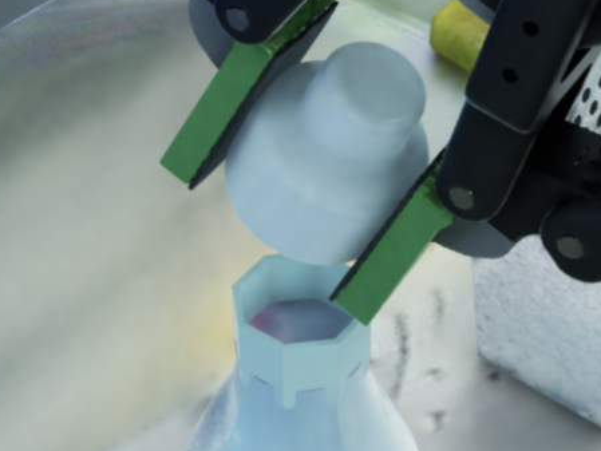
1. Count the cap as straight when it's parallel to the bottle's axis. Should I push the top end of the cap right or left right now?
Left
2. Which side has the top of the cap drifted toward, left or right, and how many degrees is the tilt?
Right, 19°
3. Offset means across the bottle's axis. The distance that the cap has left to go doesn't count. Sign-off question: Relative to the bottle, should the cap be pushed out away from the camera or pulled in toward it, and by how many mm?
In toward the camera, 3 mm
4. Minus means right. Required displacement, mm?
1 mm
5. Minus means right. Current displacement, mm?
-1 mm
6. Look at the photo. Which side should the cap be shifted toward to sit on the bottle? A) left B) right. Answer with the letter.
A
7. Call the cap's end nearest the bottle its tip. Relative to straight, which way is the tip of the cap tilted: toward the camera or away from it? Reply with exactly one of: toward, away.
away
